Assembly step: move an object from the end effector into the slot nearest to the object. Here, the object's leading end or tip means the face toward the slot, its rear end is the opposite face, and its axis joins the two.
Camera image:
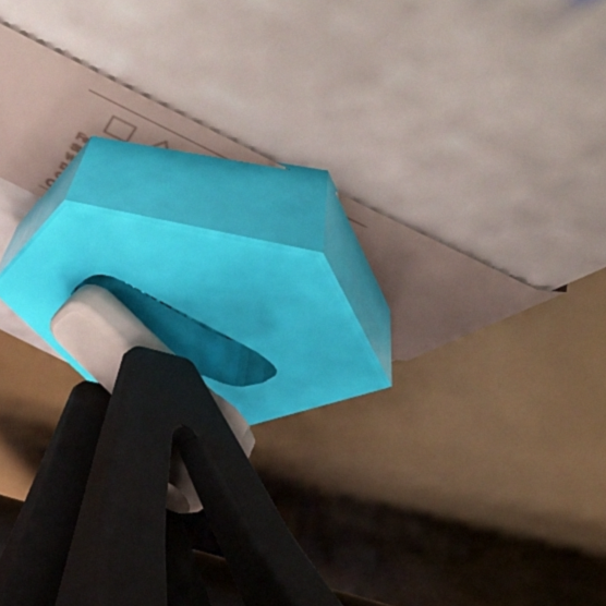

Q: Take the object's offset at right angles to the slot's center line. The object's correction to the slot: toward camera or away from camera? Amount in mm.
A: Away from camera, 1 mm.
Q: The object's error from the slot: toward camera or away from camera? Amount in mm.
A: Toward camera, 1 mm.
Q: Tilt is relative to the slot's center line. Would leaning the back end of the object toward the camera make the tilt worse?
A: Yes
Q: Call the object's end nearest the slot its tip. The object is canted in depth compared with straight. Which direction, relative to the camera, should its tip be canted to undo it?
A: Toward the camera
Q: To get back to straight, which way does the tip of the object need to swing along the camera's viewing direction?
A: Toward the camera
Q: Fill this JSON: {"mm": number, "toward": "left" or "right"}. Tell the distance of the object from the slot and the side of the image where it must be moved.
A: {"mm": 1, "toward": "right"}
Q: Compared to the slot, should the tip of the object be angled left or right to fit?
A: Left.
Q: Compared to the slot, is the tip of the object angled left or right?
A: Right.
